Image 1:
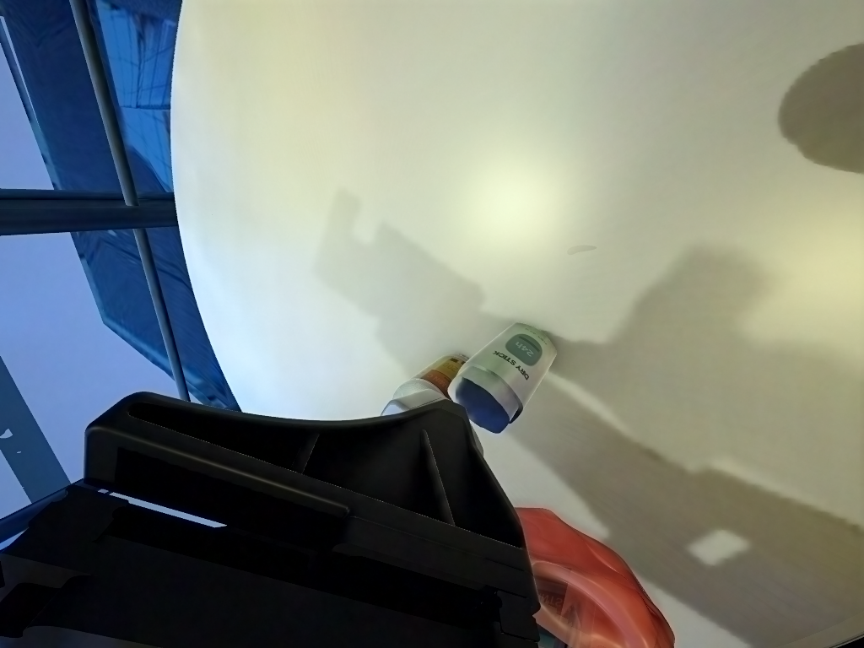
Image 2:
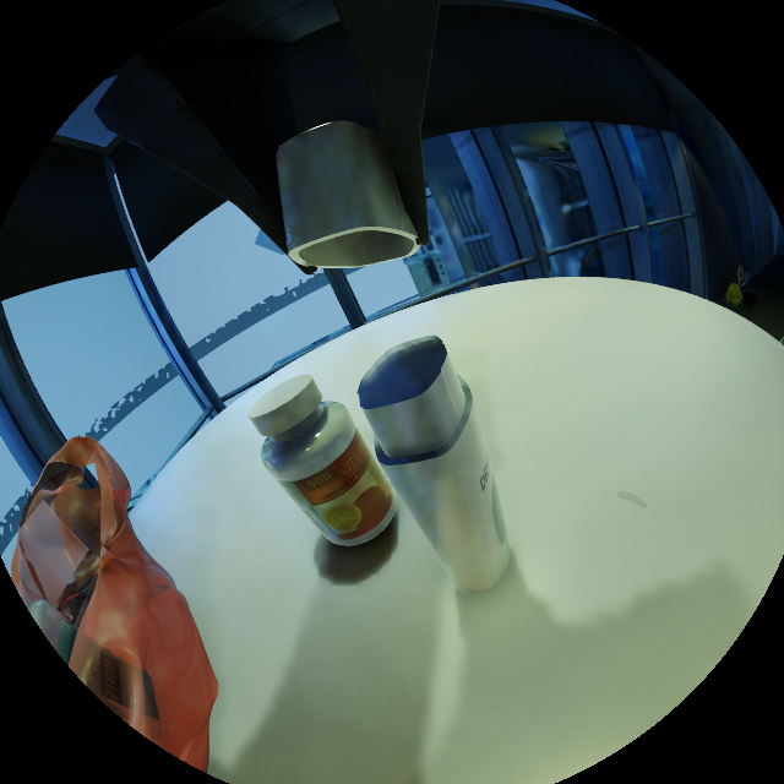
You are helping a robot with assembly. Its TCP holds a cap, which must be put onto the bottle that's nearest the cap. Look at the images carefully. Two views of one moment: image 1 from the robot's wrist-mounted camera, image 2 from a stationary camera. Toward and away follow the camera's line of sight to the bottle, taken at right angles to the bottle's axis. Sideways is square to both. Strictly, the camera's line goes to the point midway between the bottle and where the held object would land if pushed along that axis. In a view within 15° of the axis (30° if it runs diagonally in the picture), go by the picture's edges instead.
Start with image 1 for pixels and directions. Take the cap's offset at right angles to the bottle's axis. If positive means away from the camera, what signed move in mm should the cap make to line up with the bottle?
+1 mm
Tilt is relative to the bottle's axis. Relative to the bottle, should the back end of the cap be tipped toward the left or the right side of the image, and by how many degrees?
Toward the right side, 13 degrees
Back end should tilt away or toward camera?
away
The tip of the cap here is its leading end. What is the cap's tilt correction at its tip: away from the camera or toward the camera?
The tip needs 8° toward the camera.
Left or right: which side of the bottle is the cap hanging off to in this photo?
left
